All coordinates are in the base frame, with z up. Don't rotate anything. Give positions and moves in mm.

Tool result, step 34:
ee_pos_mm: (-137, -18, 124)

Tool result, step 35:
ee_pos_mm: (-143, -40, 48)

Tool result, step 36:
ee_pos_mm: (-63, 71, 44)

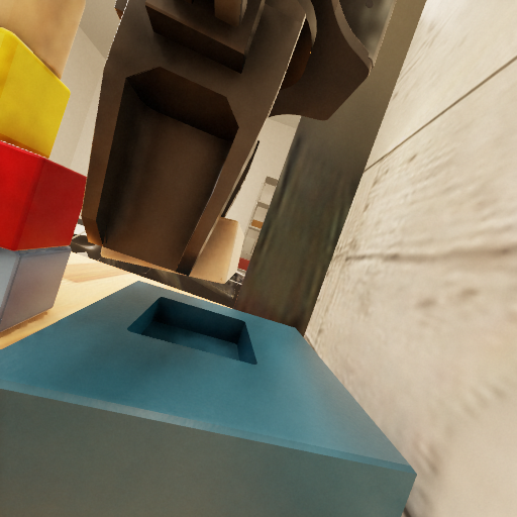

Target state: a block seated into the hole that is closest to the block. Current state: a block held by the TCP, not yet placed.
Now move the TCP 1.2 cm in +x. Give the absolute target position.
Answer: (-51, 71, 44)
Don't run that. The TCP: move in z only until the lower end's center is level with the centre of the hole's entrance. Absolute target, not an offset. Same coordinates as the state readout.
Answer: (-63, 71, 29)
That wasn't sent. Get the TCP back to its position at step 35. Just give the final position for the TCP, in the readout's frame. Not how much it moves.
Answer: (-143, -40, 48)
